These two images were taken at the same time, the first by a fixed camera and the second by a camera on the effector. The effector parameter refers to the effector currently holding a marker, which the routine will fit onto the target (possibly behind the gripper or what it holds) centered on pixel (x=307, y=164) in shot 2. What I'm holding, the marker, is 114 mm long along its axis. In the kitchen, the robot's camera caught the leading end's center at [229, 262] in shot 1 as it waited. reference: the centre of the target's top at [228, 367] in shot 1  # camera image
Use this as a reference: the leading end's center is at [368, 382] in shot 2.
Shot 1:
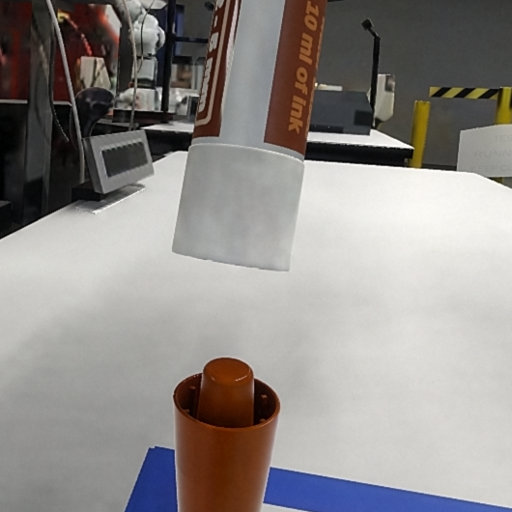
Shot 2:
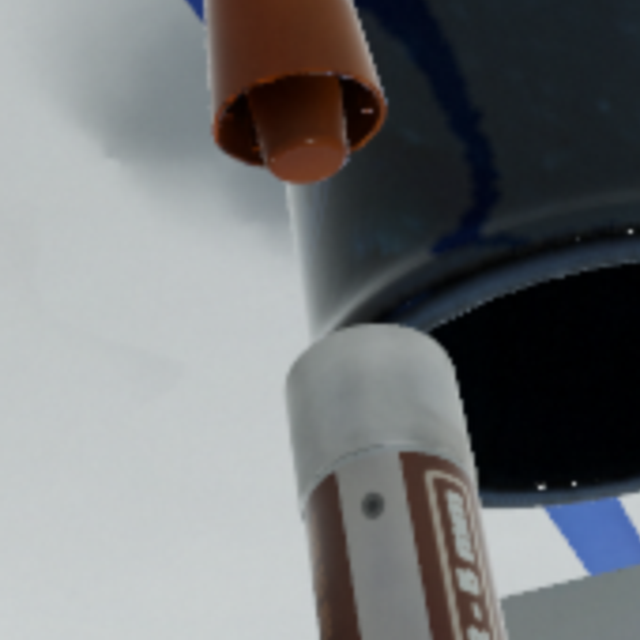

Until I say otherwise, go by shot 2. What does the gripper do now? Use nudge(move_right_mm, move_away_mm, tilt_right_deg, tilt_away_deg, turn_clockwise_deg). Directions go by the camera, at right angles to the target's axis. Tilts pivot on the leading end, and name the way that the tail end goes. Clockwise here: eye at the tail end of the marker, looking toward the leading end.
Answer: nudge(-2.1, -9.3, 0, 16, 0)
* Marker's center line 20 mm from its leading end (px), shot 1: [250, 132]
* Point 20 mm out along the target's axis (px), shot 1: [236, 256]
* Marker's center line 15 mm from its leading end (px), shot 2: [388, 492]
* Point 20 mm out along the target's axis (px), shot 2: [338, 329]
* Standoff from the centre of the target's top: 21.9 mm
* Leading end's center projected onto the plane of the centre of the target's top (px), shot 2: [335, 206]
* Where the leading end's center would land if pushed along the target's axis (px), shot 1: [220, 396]
